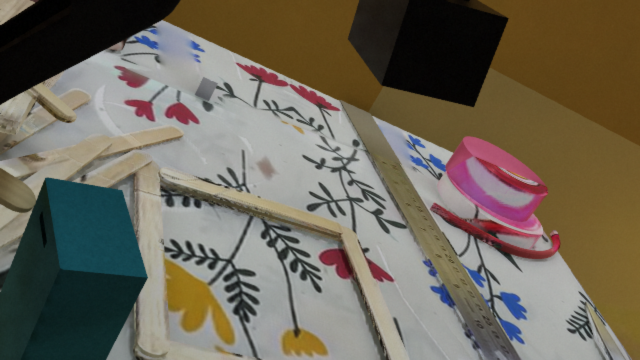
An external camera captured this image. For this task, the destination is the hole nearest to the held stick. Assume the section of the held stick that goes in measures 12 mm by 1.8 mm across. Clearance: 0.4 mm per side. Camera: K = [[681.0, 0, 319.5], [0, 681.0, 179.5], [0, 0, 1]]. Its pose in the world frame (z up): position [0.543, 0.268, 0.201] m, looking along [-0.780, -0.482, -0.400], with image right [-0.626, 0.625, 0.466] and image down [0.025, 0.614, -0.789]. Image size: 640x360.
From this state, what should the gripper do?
Swing the held stick's rear end 24 degrees toward the bottom of the picture and 5 degrees toward the viewer, pivoting on its leading end. Move the held stick 6 mm toward the bottom of the picture and 6 mm toward the viewer. Then guide it straight in.

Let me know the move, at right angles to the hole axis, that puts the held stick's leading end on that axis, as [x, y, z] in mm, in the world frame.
[2.5, 7.4, -1.2]

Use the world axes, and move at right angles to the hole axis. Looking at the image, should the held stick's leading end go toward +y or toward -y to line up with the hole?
+y

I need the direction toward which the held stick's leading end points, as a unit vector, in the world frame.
[-0.76, 0.58, -0.28]

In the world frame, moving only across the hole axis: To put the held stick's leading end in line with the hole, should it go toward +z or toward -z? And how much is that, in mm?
1 mm -z

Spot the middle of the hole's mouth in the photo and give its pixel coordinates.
(43, 229)

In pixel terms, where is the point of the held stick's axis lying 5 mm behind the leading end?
(17, 195)

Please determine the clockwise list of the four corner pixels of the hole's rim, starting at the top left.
(42, 210), (46, 241), (43, 249), (39, 217)

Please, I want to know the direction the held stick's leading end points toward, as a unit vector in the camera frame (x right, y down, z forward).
[0.71, 0.56, 0.42]

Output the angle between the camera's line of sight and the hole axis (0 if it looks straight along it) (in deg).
76

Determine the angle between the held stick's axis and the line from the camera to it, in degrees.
82

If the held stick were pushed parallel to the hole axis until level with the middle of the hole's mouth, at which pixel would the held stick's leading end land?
(41, 207)

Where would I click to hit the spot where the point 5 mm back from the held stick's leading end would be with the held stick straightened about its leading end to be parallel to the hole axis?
(14, 203)
